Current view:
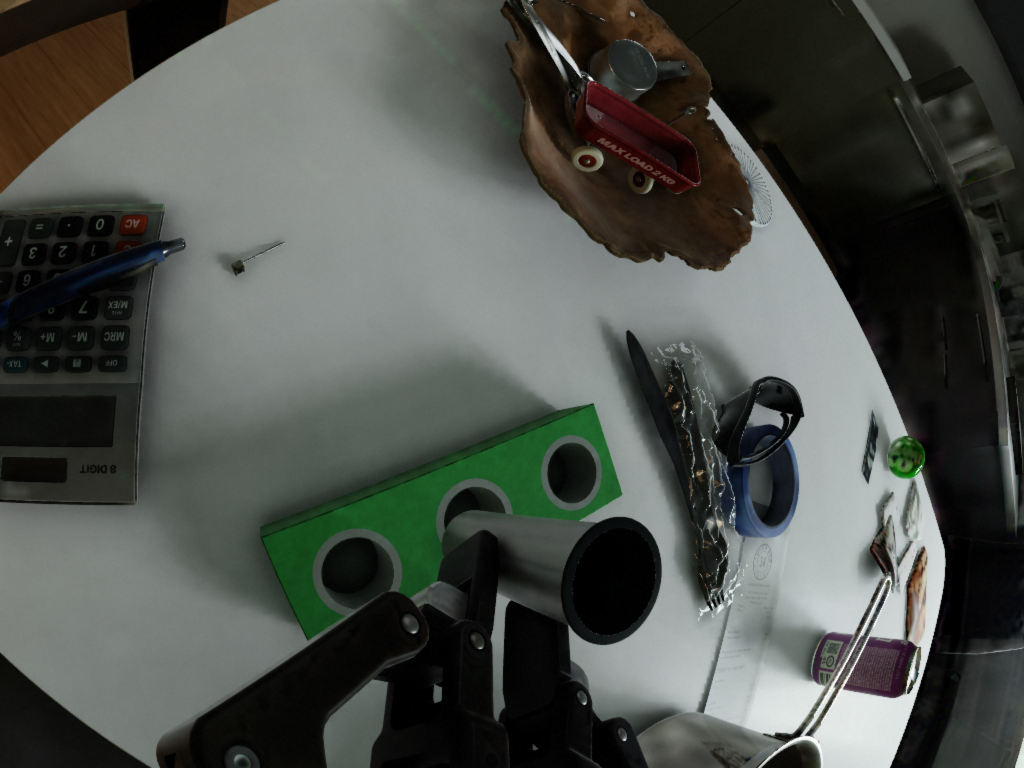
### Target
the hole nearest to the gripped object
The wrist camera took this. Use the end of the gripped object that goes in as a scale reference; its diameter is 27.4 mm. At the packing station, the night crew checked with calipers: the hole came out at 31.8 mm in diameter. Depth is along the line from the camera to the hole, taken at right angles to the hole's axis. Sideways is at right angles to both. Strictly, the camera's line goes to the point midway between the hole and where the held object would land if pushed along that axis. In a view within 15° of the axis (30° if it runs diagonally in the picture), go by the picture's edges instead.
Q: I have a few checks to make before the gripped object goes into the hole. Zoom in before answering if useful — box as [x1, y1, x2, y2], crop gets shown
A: [270, 260, 670, 660]
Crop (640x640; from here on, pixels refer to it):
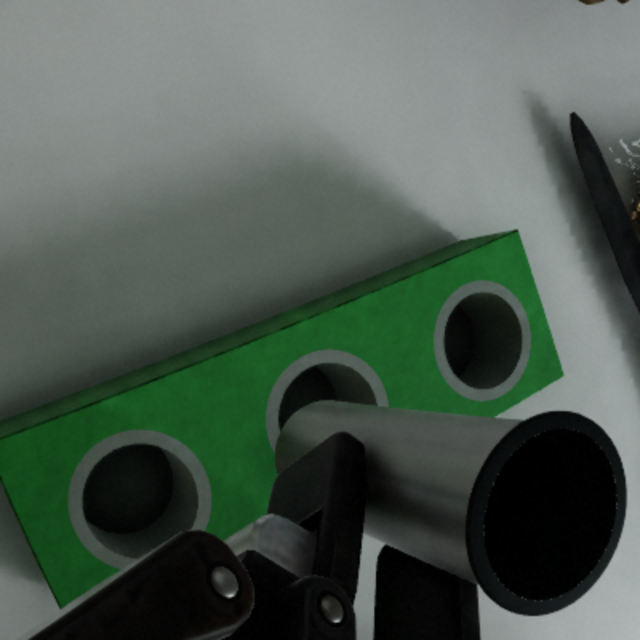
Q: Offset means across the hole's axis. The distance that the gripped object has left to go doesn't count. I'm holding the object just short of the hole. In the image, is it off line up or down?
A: down
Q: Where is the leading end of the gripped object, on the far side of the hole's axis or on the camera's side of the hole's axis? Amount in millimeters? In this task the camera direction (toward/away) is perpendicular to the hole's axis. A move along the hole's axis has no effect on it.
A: 14.9 mm to the camera's side
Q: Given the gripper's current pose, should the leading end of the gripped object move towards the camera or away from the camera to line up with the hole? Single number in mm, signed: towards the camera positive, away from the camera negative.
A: -14.9
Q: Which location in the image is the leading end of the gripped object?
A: (325, 454)
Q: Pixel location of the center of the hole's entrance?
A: (329, 417)
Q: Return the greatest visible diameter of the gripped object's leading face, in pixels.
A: 109
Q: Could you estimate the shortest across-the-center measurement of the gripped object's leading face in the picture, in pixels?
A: 99
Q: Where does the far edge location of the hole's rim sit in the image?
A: (376, 429)
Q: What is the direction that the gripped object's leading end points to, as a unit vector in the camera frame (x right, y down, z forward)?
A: [-0.50, 0.16, 0.85]
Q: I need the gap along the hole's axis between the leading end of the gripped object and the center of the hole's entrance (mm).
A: 33.2
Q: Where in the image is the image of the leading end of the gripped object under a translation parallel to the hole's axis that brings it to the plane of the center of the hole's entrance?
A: (274, 438)
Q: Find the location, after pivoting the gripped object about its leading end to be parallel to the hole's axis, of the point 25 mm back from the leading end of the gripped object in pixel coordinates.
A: (374, 469)
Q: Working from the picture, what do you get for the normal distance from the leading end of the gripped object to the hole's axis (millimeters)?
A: 17.9
